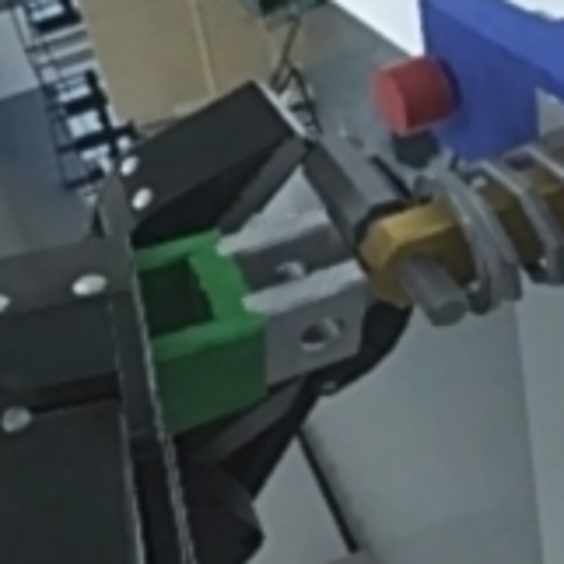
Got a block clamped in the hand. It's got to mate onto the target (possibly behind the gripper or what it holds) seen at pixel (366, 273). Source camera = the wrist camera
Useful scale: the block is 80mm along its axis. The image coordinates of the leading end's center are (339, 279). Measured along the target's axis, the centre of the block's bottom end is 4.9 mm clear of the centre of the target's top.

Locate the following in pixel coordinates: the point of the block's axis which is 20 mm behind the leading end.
(248, 310)
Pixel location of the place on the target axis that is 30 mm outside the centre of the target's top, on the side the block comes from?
(223, 321)
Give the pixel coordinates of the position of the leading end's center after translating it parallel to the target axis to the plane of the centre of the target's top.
(363, 271)
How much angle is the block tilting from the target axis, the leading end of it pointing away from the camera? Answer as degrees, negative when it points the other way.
7
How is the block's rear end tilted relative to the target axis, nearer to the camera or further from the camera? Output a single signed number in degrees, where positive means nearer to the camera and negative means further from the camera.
7
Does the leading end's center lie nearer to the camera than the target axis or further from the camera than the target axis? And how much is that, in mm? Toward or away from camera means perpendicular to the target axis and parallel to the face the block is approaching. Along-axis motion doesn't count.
Can't tell exactly from this view: somewhere between 2.0 mm nearer and 11.0 mm further. I'd look again from closer, or from another side.
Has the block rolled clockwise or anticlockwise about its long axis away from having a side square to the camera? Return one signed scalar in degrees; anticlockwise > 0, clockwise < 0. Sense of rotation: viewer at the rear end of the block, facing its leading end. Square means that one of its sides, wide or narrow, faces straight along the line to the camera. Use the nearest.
31
